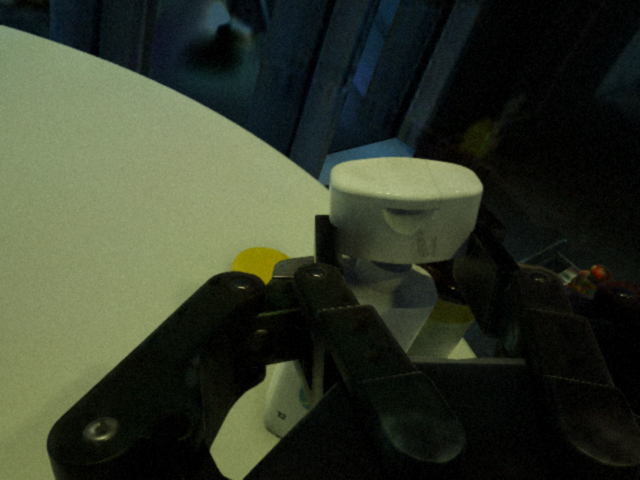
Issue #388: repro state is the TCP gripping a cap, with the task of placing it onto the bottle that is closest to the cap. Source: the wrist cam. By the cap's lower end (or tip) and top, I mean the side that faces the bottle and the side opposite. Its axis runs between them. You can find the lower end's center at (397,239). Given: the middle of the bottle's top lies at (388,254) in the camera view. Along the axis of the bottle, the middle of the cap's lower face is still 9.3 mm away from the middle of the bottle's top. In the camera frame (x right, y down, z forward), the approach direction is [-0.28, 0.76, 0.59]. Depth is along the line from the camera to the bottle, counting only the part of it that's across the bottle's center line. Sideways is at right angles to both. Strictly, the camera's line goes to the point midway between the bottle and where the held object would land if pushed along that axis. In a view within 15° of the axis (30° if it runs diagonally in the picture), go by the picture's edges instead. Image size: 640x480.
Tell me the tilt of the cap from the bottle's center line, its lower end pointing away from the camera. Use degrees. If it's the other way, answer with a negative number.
0
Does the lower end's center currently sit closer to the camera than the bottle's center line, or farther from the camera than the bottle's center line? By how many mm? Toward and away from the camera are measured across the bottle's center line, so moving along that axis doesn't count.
3.1 mm closer
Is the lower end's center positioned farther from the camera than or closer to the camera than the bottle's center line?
closer
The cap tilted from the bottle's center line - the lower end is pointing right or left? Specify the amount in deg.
16 degrees right
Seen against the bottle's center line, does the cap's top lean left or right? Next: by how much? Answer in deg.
16 degrees left
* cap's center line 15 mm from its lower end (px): (402,198)
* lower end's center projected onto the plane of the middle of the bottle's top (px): (387,259)
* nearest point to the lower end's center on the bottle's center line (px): (398,233)
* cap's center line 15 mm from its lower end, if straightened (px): (415,202)
